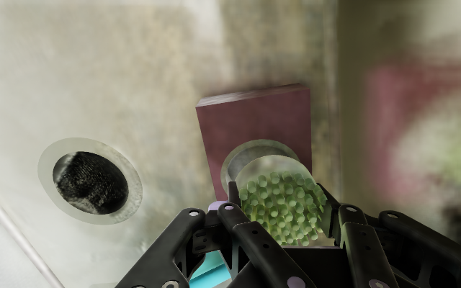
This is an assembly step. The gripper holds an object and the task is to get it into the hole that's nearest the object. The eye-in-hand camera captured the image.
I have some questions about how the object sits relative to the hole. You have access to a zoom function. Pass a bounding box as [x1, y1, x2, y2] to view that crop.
[180, 60, 350, 230]
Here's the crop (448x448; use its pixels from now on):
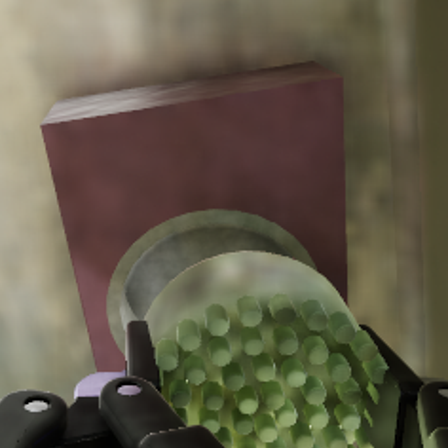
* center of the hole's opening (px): (213, 308)
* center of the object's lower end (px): (241, 336)
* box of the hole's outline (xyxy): [120, 223, 307, 383]
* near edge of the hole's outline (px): (194, 225)
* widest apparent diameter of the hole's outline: 188 px
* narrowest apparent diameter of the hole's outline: 159 px
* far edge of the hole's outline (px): (230, 382)
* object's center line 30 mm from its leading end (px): (261, 406)
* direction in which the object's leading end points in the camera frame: [0.00, -0.40, 0.92]
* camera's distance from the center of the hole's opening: 20.1 cm
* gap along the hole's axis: 23.0 mm
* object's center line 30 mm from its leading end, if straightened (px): (258, 405)
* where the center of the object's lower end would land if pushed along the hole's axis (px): (231, 296)
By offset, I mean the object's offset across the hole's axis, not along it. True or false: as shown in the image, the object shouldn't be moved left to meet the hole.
False
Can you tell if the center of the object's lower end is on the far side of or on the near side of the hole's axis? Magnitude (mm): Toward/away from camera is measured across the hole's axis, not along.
near side, 3.1 mm
